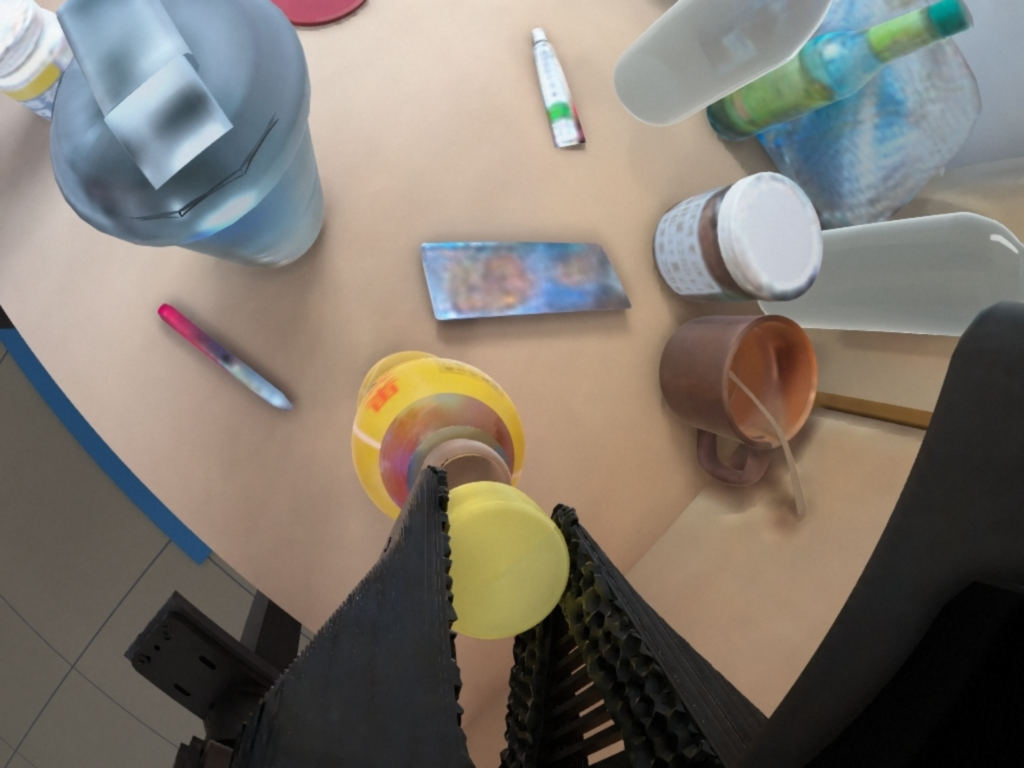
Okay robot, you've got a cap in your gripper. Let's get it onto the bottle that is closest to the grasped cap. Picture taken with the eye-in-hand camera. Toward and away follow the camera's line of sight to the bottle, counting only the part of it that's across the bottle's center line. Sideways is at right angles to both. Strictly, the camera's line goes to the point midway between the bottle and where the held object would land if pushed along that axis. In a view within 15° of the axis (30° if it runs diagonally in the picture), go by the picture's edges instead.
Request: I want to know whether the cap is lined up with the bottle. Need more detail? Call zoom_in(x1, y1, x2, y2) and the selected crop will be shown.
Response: zoom_in(340, 360, 610, 630)
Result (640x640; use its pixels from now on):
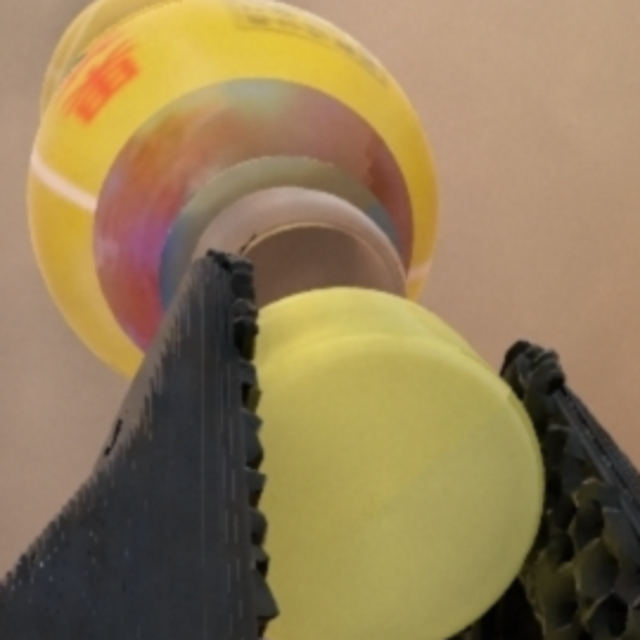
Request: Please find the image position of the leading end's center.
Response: [337, 444]
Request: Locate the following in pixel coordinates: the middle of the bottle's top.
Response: [306, 314]
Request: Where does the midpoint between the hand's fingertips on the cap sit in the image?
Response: [353, 345]
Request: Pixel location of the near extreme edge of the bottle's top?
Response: [254, 228]
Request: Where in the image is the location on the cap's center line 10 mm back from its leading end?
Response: [359, 481]
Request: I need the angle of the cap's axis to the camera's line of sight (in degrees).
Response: 22
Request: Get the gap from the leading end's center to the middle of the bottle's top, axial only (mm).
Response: 35
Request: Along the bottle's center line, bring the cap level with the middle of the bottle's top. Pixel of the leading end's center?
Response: [271, 330]
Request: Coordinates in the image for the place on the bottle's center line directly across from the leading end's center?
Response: [382, 424]
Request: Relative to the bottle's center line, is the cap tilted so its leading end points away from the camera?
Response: Yes
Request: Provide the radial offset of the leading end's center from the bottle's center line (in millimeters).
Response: 5
